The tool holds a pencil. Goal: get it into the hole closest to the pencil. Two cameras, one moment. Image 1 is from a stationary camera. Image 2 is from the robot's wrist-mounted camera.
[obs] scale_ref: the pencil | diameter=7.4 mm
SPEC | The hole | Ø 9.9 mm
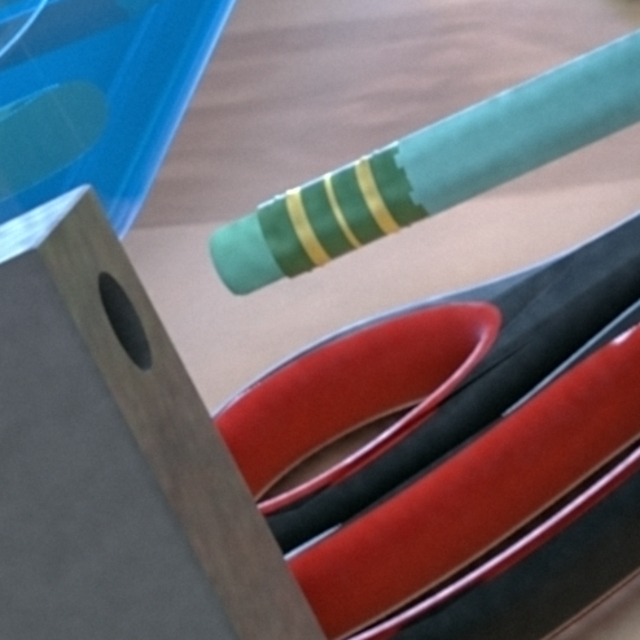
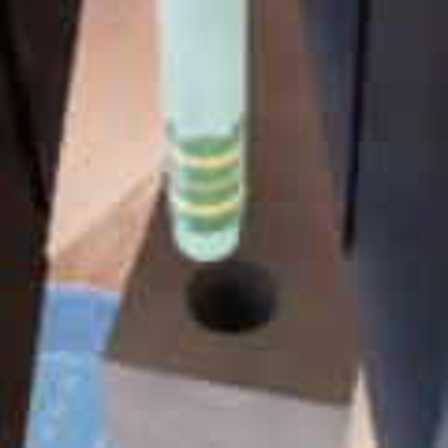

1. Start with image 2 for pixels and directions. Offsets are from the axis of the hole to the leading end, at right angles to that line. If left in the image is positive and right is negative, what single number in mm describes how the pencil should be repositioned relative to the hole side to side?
-2.5 mm
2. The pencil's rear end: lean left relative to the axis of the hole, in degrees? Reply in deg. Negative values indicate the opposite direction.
0
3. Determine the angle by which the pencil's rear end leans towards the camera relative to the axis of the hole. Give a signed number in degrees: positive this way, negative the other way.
-1
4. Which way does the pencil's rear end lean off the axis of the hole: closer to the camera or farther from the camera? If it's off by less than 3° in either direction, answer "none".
none
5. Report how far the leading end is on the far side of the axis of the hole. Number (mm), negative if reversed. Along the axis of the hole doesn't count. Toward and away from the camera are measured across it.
0.2
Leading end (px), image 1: (220, 267)
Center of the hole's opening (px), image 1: (125, 321)
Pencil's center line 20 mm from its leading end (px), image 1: (421, 176)
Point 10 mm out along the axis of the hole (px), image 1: (223, 275)
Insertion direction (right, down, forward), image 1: [-0.88, 0.41, 0.25]
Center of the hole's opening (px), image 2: (232, 296)
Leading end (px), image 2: (207, 240)
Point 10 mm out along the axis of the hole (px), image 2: (232, 239)
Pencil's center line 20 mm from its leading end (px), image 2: (204, 104)
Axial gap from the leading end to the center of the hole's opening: 9.5 mm
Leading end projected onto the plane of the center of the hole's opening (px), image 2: (208, 294)
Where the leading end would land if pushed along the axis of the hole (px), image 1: (128, 311)
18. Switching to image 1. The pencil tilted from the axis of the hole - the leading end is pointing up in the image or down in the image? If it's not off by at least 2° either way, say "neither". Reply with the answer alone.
neither
